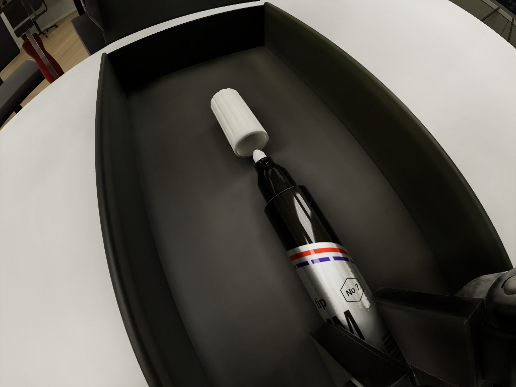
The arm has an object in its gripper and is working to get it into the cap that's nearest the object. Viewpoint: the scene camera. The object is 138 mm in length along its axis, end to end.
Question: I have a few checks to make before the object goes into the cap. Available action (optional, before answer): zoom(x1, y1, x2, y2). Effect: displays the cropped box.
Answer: zoom(220, 100, 360, 240)
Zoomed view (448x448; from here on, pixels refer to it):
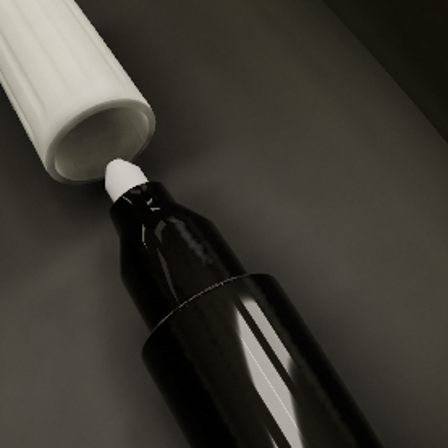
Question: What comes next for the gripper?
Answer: It's lined up and straight, so push it straight in.
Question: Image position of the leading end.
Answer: x=112, y=162
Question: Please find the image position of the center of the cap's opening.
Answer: x=102, y=145
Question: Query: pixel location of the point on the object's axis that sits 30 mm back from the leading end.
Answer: x=256, y=398
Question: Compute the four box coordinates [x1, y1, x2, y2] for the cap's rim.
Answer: [54, 107, 148, 180]
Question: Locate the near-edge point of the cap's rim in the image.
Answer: x=85, y=118
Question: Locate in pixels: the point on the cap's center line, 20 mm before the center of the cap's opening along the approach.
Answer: x=187, y=286
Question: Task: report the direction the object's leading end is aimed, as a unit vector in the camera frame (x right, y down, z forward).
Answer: [-0.45, -0.80, 0.41]
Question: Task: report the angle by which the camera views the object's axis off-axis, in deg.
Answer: 57°
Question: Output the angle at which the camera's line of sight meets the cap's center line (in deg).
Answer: 55°
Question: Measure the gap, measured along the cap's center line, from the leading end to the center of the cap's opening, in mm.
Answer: 3.7 mm
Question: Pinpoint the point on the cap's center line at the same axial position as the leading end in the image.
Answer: x=116, y=168
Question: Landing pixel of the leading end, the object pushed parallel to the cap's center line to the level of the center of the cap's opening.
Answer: x=98, y=138
